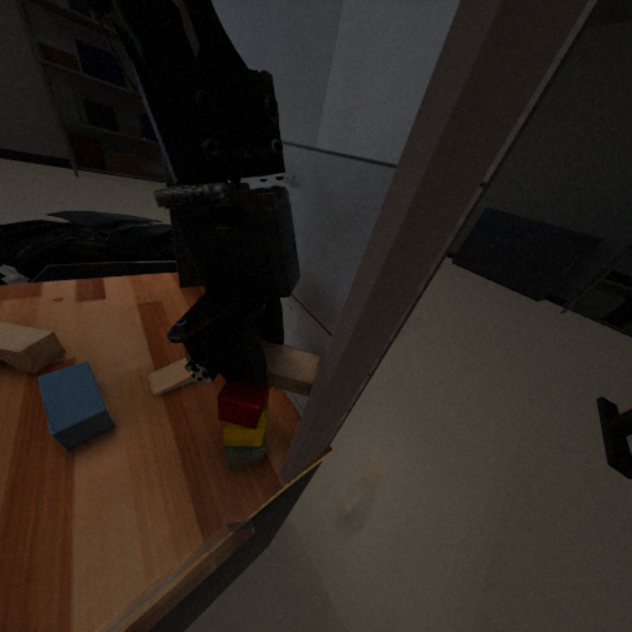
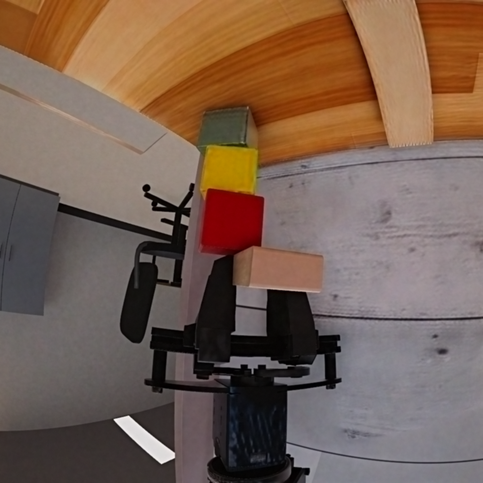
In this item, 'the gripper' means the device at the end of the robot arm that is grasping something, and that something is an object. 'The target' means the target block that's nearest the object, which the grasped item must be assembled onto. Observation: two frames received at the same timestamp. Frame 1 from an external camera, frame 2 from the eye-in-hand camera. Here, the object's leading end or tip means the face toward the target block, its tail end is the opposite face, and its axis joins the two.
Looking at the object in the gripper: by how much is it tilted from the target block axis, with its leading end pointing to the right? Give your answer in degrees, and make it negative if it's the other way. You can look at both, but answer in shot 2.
1

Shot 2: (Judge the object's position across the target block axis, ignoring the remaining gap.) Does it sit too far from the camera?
Yes.

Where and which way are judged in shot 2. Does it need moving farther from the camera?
No.

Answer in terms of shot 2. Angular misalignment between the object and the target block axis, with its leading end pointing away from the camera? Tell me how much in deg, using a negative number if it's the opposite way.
0

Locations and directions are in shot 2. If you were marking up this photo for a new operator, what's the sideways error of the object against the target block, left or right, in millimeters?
Right, 15.9 mm

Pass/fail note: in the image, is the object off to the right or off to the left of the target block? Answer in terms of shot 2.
Off to the right
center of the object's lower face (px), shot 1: [256, 364]
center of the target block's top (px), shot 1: [247, 383]
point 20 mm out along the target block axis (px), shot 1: [249, 365]
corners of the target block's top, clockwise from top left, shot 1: [237, 362], [273, 373], [259, 408], [216, 396]
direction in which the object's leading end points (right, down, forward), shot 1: [-0.24, 0.78, 0.57]
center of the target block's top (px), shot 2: [226, 252]
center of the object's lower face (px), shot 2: [255, 259]
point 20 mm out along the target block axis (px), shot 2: [223, 290]
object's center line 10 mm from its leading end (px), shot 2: [253, 278]
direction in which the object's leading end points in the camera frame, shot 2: [0.10, -0.98, 0.18]
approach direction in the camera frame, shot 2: [0.09, -0.98, 0.18]
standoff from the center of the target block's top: 0.21 cm
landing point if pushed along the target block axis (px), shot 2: [256, 256]
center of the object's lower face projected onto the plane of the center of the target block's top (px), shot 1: [256, 366]

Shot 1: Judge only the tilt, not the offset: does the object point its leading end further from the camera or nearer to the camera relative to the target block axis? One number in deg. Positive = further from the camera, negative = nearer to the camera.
1
